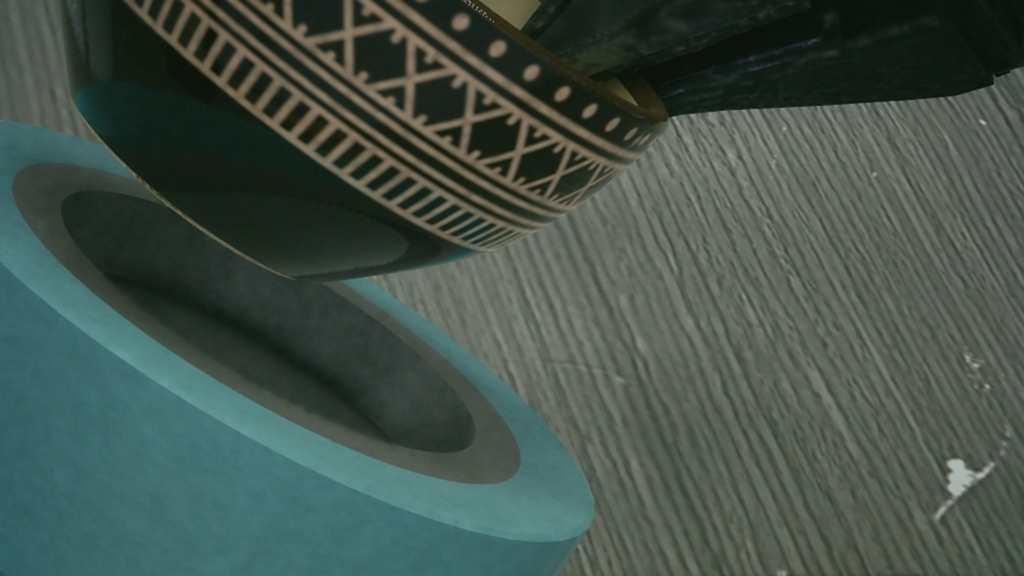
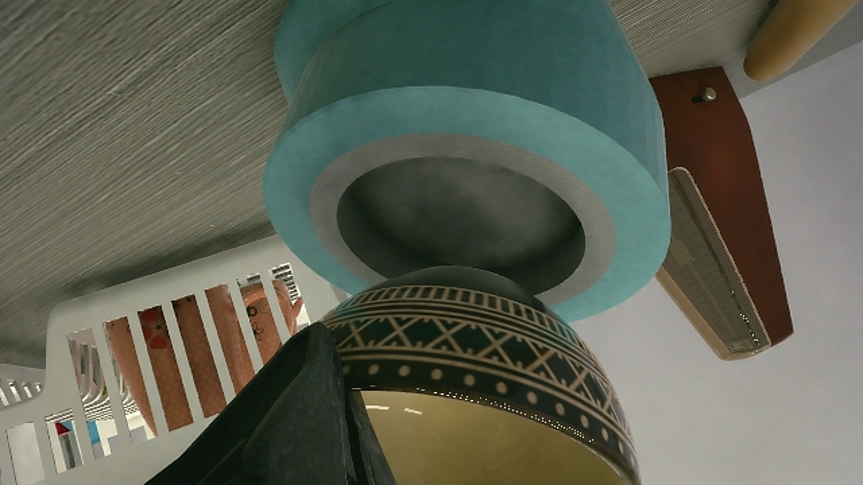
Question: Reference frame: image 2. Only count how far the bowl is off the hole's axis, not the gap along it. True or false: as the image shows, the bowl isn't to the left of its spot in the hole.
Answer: True

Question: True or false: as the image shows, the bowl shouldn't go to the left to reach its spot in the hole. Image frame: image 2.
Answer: False

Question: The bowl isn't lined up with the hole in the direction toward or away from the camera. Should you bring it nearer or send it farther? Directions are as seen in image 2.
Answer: Nearer

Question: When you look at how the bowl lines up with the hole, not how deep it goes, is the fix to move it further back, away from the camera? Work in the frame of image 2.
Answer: No

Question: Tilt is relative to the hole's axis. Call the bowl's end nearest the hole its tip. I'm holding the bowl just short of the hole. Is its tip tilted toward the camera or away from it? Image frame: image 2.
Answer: Away from the camera.

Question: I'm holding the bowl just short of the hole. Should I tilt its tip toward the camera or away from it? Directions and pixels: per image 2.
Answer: Toward the camera.
